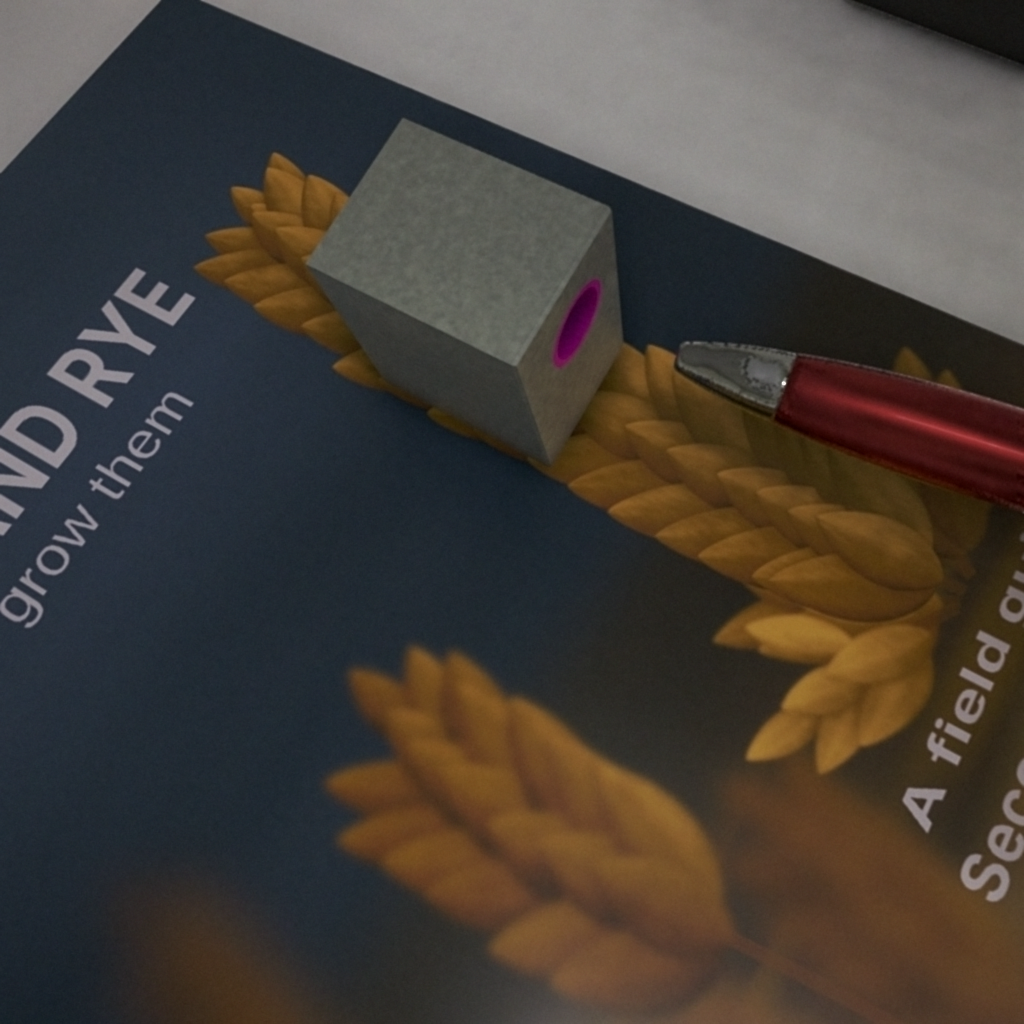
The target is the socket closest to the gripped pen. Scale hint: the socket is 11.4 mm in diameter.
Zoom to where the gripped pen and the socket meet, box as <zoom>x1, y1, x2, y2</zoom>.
<zoom>474, 90, 1024, 640</zoom>
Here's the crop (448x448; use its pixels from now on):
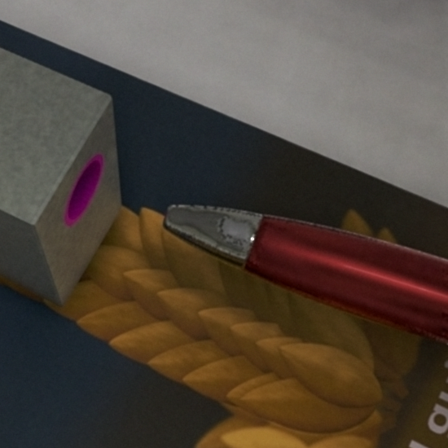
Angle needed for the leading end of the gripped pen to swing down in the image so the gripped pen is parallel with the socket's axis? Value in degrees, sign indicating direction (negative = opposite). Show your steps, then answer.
Leading end at (165, 216)
30 mm back along its center line: (340, 269)
If it were straight, that would be at (331, 293)
The difference has a component of 25.4 px up in the image
At about 6.3 px/mm, that's 25.4 / 6.3 = 4.0 mm
Its back end leans asin(4.0 / 30) = 8° that way, so its leading end points down in the image
=> -8
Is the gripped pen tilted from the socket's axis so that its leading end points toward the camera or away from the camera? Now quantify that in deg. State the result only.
Toward, 5°
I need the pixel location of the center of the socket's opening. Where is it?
(84, 190)
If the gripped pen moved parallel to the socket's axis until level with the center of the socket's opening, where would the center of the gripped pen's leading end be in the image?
(87, 179)
